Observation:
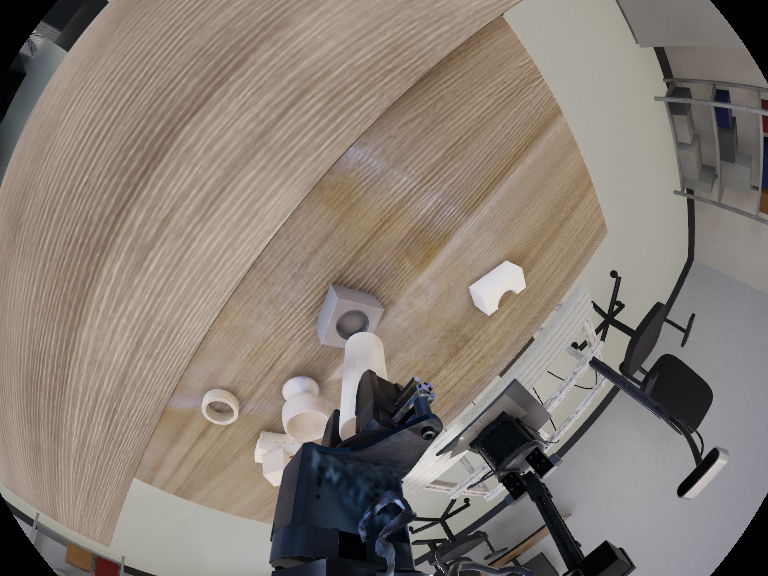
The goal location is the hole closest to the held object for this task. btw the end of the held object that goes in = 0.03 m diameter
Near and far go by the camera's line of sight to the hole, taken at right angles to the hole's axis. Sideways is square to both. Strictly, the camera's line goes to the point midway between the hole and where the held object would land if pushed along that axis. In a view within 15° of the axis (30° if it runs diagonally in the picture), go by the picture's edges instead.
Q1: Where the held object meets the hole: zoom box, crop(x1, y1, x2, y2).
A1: crop(310, 290, 410, 390)
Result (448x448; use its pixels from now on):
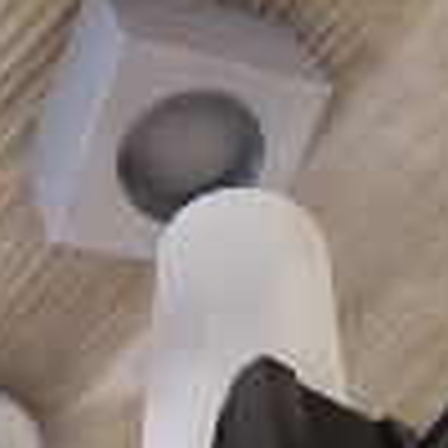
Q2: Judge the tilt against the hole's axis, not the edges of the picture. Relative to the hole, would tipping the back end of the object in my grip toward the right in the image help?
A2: Yes
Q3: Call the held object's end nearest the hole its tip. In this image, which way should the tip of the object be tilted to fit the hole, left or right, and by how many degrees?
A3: Left, 13 degrees
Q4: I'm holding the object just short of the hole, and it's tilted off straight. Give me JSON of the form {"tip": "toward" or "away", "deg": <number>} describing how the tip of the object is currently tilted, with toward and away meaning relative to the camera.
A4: {"tip": "away", "deg": 9}
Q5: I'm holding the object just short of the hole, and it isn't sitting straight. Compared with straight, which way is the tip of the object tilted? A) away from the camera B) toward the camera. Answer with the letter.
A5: A
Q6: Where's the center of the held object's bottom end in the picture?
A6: [243, 261]
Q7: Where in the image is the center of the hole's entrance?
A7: [191, 159]
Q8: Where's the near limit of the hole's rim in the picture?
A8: [161, 99]
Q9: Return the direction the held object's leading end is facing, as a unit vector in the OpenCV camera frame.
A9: [-0.07, -0.33, 0.94]
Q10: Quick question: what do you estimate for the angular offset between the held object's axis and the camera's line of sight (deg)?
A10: 31
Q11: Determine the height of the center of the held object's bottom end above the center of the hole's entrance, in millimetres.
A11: 38
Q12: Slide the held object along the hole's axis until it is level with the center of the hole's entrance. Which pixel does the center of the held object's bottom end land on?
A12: [190, 159]
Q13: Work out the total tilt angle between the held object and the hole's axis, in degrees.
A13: 16
